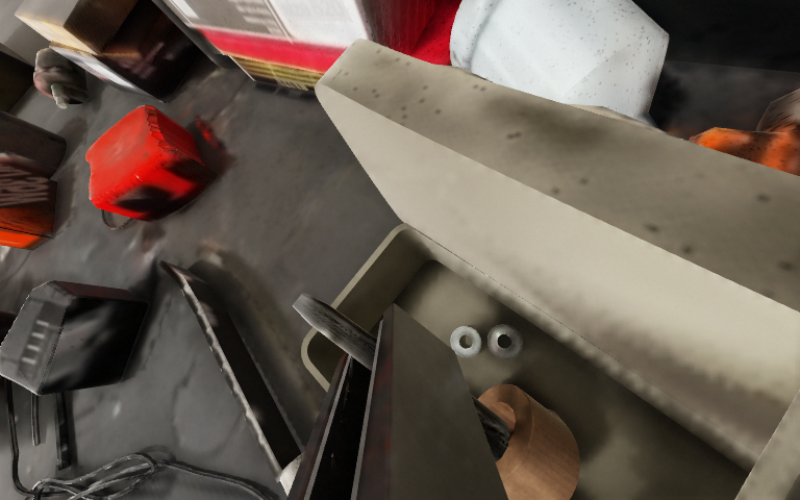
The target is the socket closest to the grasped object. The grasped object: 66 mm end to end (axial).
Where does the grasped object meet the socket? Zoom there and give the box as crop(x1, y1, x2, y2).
crop(460, 330, 630, 500)
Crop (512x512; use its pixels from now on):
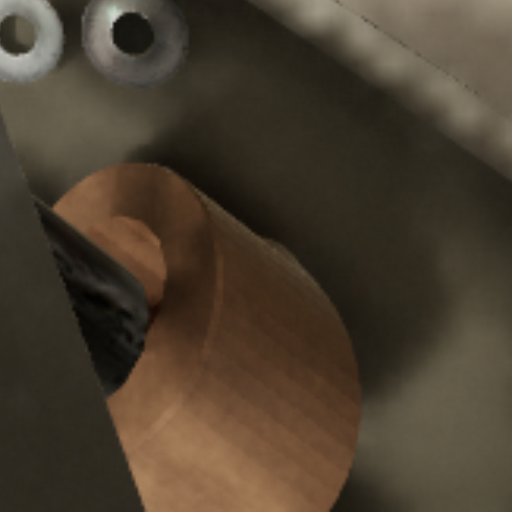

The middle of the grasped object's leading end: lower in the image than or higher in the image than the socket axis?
lower

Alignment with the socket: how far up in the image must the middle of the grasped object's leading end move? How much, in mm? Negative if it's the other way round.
+3.6

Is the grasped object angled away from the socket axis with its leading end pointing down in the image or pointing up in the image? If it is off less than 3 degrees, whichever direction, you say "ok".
ok

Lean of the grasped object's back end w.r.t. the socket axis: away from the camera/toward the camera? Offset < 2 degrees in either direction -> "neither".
neither

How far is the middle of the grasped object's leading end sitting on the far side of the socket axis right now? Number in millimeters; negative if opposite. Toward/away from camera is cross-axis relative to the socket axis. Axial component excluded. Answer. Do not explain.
-11.3

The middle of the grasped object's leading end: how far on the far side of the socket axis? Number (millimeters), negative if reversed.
-11.3

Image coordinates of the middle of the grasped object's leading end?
(92, 332)

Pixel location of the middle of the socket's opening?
(101, 292)

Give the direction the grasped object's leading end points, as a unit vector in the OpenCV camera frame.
[0.77, 0.62, 0.12]

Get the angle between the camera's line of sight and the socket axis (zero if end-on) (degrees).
51

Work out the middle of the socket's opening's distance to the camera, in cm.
11.4 cm

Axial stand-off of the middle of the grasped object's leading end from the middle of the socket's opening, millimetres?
8.1 mm

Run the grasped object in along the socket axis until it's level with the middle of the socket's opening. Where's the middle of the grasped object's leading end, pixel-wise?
(155, 378)
